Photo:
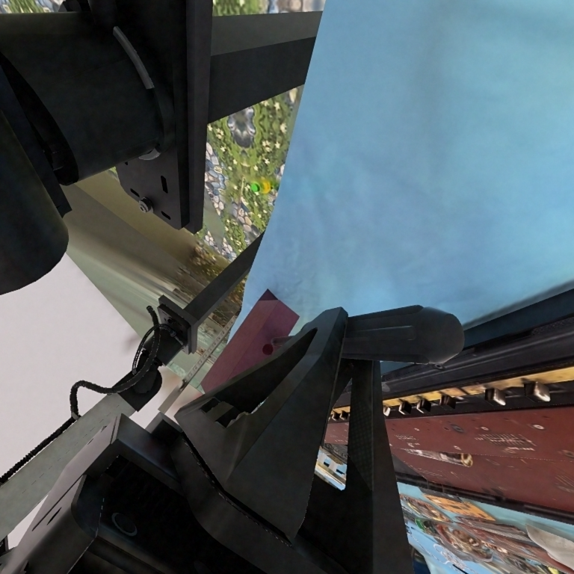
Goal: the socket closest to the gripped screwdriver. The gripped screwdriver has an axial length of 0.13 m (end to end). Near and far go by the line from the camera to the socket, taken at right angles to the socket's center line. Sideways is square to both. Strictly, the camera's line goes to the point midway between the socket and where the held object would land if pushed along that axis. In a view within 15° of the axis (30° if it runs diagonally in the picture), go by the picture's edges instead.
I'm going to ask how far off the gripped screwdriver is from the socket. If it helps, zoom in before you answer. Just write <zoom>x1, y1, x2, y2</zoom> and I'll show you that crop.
<zoom>240, 310, 340, 410</zoom>
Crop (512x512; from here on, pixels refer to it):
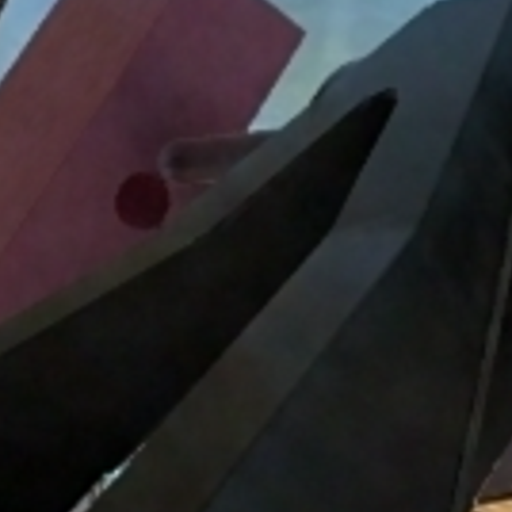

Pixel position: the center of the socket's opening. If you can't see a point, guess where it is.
(143, 201)

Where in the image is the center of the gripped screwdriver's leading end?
(173, 162)

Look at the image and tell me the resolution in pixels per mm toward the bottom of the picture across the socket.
7.1

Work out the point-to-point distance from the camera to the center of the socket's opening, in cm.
19.1 cm

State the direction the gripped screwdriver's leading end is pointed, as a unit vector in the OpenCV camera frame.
[-0.47, 0.21, 0.85]

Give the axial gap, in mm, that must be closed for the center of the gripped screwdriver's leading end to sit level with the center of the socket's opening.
1.7 mm

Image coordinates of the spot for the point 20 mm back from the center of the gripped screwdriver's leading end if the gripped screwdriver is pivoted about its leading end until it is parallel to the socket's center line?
(235, 182)

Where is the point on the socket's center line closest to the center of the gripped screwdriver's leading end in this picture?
(147, 203)

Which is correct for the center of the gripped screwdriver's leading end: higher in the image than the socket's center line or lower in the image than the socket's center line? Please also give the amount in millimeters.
higher, 6.7 mm

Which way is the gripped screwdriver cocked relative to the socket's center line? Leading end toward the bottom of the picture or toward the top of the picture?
down

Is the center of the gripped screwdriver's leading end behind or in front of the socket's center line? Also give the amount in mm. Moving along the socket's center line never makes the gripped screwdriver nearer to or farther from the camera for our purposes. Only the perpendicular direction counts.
behind, 1.8 mm
